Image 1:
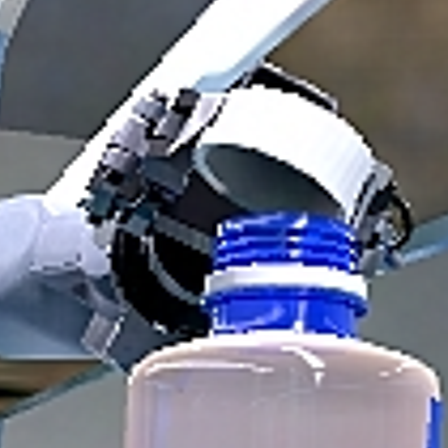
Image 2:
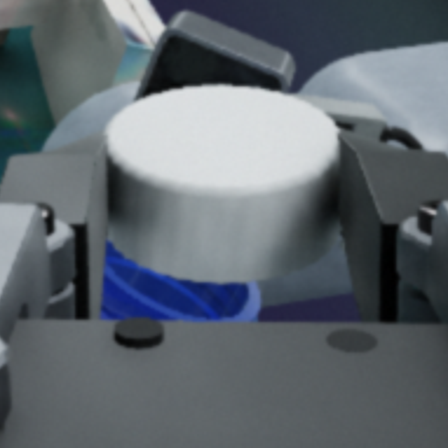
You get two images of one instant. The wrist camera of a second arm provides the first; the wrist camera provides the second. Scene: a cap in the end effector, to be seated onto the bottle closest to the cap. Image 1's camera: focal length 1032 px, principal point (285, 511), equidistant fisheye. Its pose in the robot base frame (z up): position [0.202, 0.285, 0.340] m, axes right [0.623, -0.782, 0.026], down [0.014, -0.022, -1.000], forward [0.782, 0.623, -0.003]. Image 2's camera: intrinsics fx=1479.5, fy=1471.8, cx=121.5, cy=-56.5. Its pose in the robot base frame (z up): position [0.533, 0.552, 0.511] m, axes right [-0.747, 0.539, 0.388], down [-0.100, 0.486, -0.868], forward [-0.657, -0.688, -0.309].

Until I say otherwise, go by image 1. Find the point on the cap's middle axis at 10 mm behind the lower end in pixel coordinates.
(288, 153)

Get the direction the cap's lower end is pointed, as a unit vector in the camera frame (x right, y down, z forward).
[-0.42, 0.90, -0.09]

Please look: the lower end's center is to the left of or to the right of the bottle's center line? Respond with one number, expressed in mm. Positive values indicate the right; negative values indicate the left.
-4

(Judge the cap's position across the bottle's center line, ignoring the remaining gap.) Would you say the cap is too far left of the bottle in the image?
Yes

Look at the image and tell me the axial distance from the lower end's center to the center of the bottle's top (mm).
8 mm

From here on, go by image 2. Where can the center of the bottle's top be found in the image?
(172, 262)

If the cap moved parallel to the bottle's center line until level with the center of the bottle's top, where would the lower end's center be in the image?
(200, 262)

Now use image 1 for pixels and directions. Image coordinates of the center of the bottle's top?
(286, 231)

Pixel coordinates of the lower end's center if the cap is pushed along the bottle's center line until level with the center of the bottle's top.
(268, 225)

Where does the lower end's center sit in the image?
(269, 190)

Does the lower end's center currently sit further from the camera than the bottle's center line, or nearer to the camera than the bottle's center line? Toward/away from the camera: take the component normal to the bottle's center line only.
Nearer

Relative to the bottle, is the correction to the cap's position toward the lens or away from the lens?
Away from the lens

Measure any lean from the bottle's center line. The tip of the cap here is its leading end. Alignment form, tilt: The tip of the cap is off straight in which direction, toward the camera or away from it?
The tip is off straight by 6° toward the camera.

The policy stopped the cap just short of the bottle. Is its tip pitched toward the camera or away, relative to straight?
Its tip is pitched toward the camera.

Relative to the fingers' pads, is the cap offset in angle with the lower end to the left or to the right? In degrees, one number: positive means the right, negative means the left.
0

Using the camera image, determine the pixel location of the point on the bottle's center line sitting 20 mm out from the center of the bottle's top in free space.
(288, 146)

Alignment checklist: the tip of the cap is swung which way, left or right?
left

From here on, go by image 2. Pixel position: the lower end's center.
(221, 220)

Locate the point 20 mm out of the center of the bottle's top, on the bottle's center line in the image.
(225, 156)

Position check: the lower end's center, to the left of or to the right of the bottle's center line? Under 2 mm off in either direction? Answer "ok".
Right

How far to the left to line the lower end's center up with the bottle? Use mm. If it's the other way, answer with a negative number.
4
